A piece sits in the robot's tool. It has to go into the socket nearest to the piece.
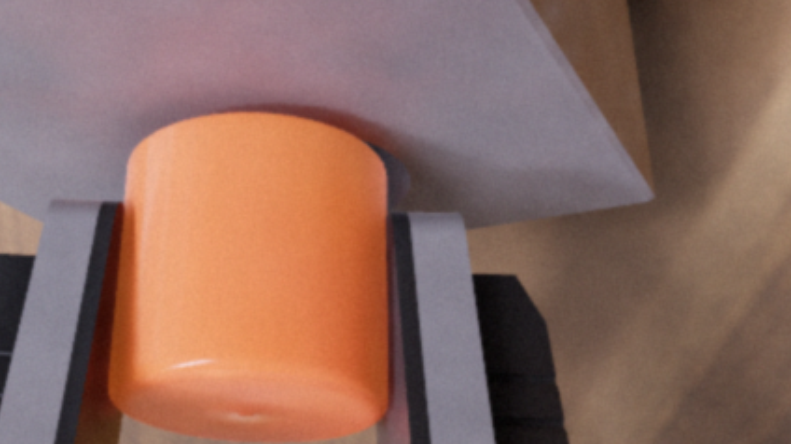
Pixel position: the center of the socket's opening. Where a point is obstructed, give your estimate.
[283, 183]
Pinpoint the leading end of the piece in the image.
[255, 177]
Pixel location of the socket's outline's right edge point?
[409, 189]
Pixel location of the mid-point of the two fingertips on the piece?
[250, 311]
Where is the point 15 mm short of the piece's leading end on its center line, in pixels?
[250, 313]
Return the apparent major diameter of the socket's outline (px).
251
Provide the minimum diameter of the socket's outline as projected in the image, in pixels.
102
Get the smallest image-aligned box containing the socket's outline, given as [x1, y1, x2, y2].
[160, 127, 410, 229]
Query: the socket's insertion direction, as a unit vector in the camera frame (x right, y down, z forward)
[0.06, -0.90, 0.44]
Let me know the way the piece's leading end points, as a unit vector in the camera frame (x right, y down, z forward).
[0.06, -0.87, 0.49]
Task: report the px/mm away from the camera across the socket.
3.6
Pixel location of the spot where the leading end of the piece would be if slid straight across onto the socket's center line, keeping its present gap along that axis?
[282, 207]
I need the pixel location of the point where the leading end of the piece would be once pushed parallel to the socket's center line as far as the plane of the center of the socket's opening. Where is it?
[257, 152]
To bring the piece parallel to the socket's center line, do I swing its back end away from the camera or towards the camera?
away
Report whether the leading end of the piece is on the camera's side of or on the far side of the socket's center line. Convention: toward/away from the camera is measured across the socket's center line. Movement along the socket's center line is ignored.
camera's side
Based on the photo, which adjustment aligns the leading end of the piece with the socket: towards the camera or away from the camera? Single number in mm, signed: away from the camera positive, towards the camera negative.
+8.0
